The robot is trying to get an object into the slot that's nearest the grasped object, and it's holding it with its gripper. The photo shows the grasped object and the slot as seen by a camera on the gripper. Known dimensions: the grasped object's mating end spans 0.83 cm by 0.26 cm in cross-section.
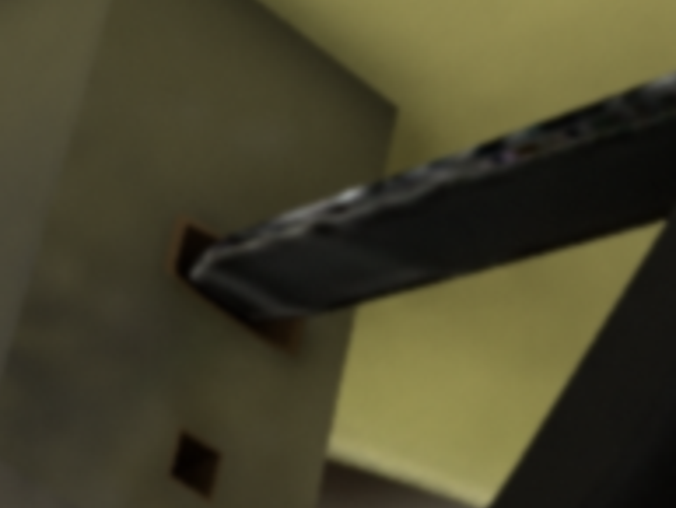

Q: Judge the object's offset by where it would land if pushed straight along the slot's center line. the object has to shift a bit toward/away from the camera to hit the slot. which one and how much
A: away, 5 mm
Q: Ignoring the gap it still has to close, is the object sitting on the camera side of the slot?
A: Yes
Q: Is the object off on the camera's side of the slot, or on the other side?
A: the camera's side
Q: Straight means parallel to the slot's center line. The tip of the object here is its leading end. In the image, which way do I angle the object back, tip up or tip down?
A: Tip down
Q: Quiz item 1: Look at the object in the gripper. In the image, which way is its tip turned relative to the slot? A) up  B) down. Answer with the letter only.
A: A
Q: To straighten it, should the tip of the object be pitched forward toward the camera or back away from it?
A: The tip should be pitched forward toward the camera.
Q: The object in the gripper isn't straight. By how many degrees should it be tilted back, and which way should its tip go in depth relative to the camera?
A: 5.3°, tip toward the camera
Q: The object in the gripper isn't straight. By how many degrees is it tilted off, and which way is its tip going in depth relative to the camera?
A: 5.3°, tip away from the camera
